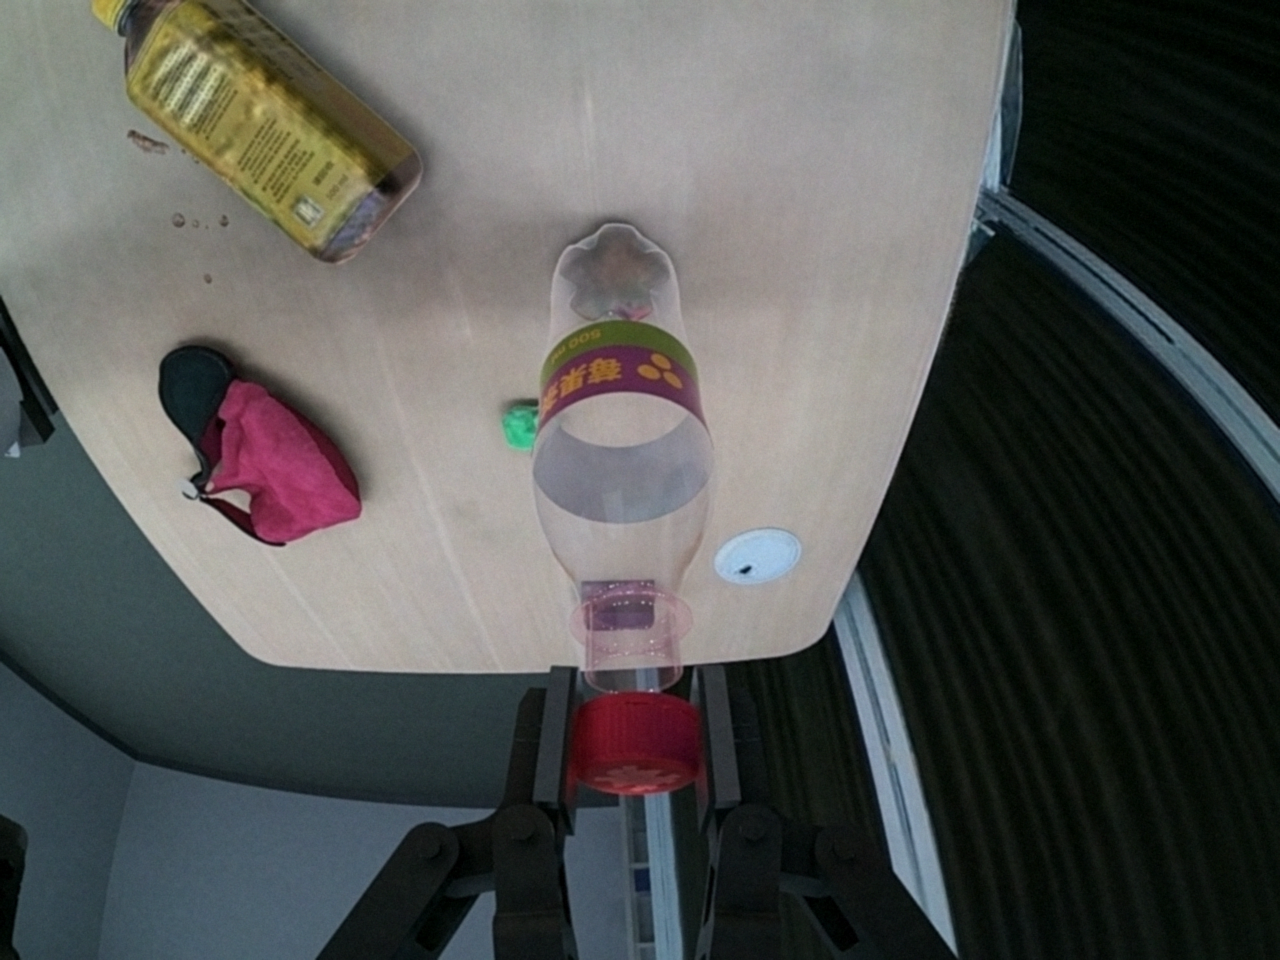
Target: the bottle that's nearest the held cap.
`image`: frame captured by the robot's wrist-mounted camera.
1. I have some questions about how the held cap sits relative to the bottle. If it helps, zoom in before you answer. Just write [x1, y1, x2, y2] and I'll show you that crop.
[550, 620, 740, 810]
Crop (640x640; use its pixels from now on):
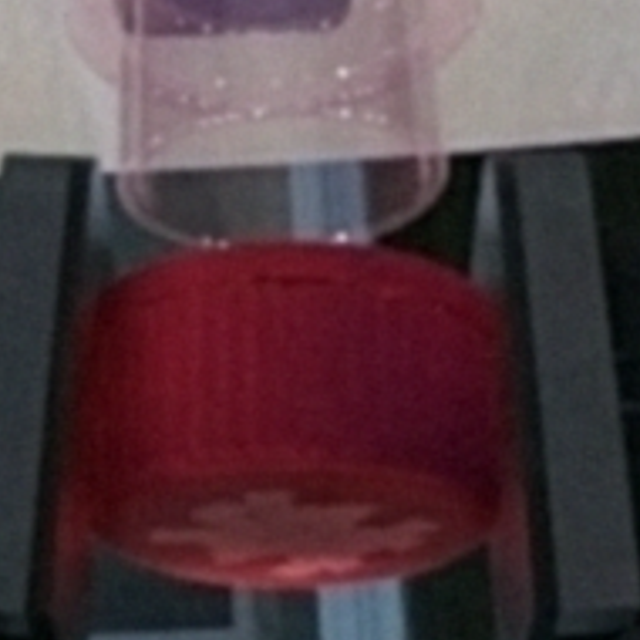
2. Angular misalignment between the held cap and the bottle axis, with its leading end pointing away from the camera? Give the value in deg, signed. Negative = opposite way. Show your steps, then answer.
If it were straight, the held cap would be seen about 68° from end-on
It's seen about 66° from end-on
Its rear end leans 68 - 66 = 2° closer to the camera, so its leading end points farther from the camera
=> +2
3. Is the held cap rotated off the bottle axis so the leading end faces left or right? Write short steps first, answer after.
Leading end at (293, 327)
10 mm back along its center line: (292, 453)
If it were straight, that would be at (301, 454)
The difference has a component of 8.4 px left
At about 14.36 px/mm, that's 8.4 / 14.36 = 0.6 mm
Its rear end leans asin(0.6 / 10) = 3° that way, so its leading end points right
=> right
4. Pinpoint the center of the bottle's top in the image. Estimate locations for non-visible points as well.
(282, 187)
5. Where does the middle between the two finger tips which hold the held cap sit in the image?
(293, 294)
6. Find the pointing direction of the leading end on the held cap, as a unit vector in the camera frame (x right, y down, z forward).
[0.00, -0.68, 0.73]
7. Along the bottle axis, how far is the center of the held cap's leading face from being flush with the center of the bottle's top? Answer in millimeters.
11.4 mm
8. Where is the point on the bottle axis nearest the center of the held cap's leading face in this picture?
(291, 325)
